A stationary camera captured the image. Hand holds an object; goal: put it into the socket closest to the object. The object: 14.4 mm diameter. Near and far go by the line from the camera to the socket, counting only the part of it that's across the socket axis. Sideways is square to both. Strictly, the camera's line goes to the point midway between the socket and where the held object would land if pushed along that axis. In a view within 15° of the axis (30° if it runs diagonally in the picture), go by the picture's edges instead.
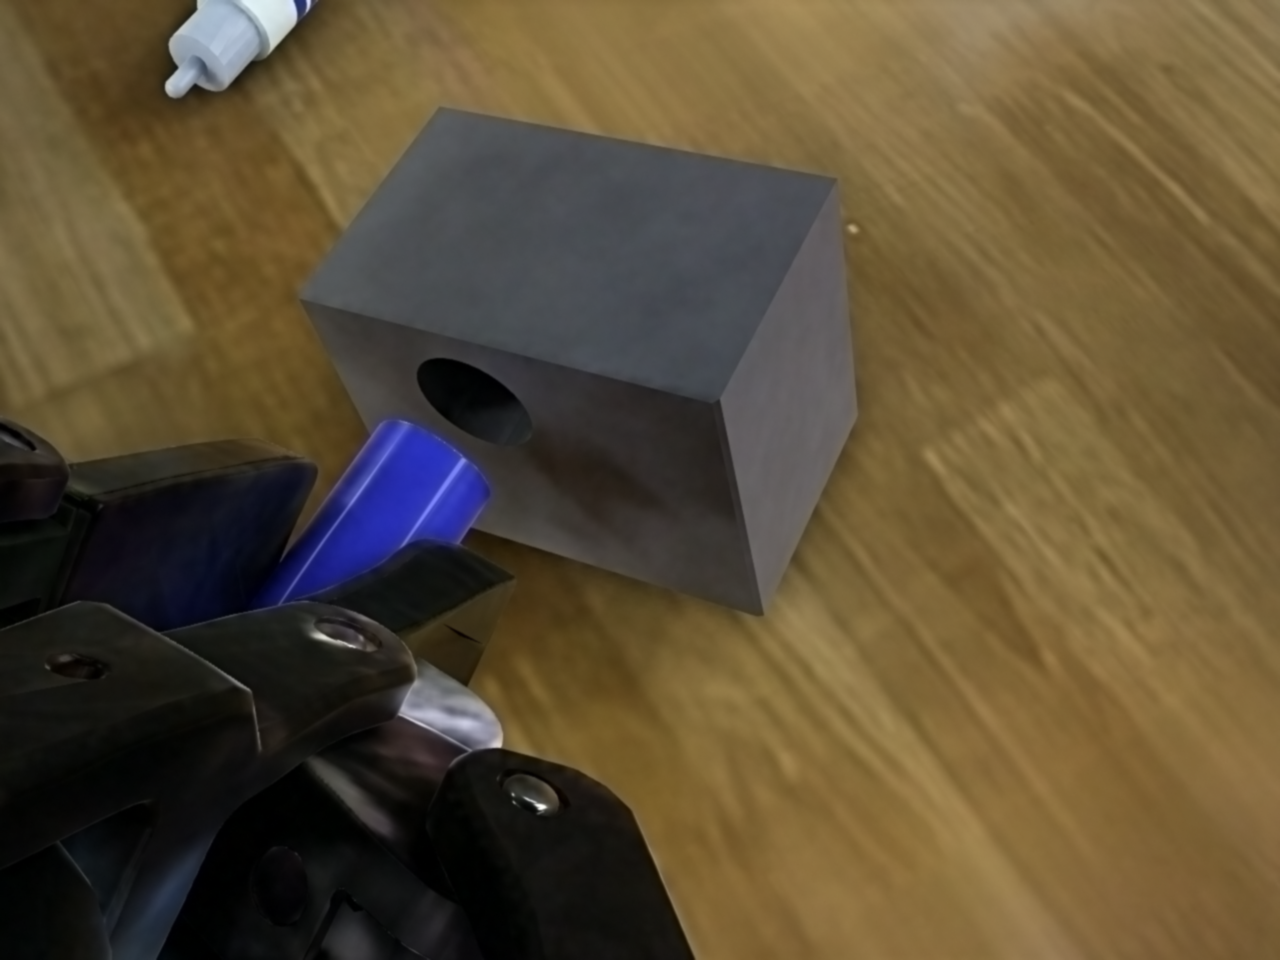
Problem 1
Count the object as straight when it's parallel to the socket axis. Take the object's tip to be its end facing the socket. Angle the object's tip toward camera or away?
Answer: away
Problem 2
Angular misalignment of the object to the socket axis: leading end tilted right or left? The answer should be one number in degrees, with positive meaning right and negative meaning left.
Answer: 2
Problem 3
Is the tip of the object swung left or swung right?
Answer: It's swung right.
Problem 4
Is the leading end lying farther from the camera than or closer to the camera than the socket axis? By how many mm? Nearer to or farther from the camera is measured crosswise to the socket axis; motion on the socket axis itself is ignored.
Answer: closer, 3.5 mm
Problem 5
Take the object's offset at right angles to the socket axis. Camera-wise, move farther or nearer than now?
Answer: Farther
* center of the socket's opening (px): [474, 403]
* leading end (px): [435, 460]
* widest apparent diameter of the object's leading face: 131 px
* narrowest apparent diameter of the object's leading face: 42 px
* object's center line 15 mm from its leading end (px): [359, 570]
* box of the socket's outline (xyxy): [416, 358, 532, 445]
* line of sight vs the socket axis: 62°
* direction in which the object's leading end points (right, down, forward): [0.49, -0.78, 0.38]
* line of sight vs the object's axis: 71°
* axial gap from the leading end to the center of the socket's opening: 10.5 mm
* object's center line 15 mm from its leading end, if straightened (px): [365, 568]
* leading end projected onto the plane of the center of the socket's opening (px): [480, 390]
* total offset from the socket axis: 3.5 mm
